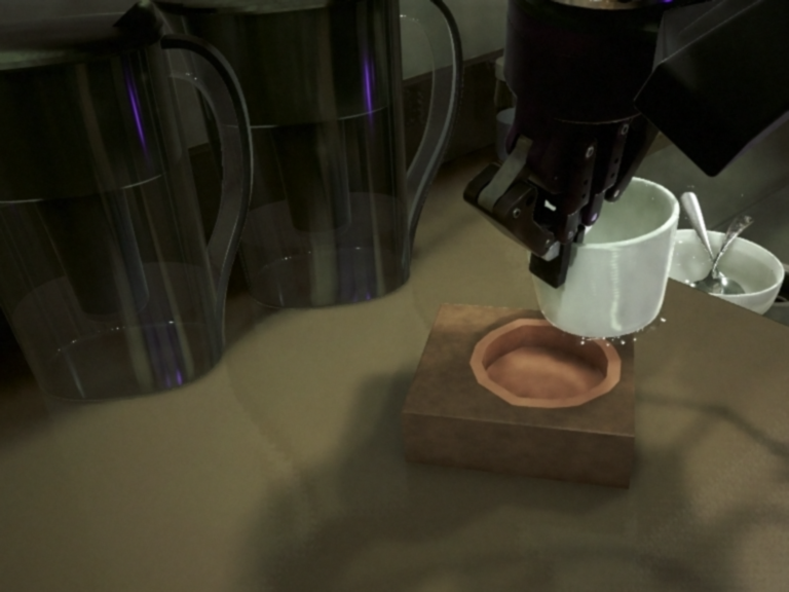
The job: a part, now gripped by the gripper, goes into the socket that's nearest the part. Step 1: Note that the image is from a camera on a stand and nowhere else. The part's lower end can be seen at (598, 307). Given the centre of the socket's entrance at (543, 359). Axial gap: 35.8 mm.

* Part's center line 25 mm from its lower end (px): (598, 274)
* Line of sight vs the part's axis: 55°
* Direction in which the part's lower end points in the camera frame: [0.15, 0.83, 0.53]
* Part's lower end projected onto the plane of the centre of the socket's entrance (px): (595, 353)

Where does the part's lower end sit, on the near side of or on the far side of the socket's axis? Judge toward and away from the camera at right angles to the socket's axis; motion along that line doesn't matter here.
Far side

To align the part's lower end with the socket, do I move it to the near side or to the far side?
Near side

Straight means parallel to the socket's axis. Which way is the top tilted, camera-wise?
Toward the camera.

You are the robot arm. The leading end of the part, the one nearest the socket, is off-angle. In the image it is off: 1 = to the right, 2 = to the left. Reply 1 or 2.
1

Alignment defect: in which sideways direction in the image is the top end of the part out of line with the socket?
Left

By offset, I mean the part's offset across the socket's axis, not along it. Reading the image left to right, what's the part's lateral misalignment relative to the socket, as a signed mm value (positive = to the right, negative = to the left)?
+33 mm

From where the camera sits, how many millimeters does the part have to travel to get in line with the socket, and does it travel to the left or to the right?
33 mm, to the left
